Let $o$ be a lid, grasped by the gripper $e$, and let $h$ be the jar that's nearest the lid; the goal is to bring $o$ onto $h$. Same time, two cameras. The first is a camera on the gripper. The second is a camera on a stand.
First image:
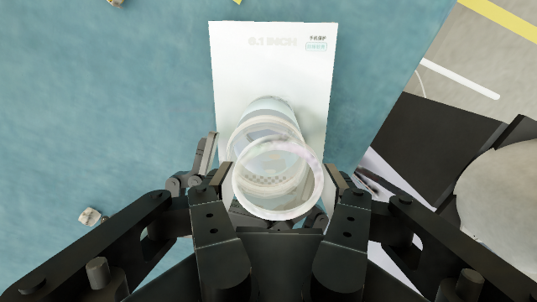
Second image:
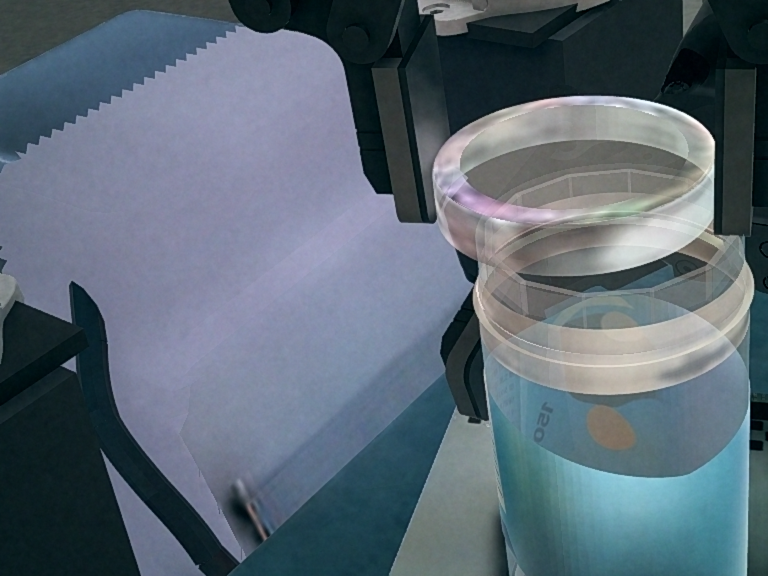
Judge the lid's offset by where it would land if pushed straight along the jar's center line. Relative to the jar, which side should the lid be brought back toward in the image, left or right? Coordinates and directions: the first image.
Left
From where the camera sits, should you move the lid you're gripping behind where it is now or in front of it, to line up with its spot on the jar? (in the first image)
In front
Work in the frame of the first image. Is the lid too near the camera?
No
